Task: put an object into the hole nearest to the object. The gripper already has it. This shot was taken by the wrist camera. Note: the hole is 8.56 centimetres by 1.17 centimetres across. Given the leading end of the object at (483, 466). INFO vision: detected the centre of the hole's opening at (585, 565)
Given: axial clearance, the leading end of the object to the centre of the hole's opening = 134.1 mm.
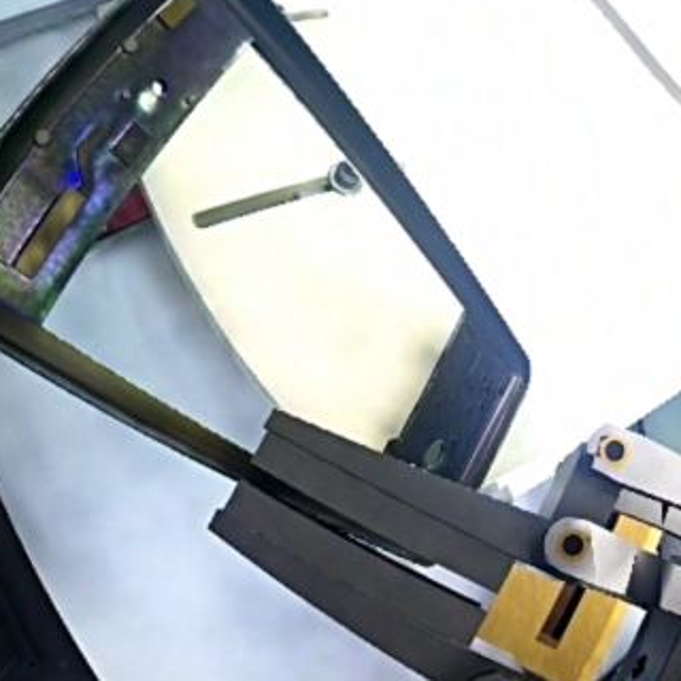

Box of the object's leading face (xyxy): [430, 377, 532, 560]
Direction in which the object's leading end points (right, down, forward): [0.49, 0.46, 0.74]
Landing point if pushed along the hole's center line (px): (577, 562)
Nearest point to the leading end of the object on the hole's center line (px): (495, 470)
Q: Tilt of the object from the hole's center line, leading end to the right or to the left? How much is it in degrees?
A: Left, 1°
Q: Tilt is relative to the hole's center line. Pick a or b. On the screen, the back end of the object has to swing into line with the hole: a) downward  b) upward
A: b
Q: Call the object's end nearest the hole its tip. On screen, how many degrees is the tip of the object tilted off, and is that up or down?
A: 4°, up
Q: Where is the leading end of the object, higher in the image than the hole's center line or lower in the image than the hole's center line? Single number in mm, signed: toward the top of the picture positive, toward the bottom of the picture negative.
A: +2.9
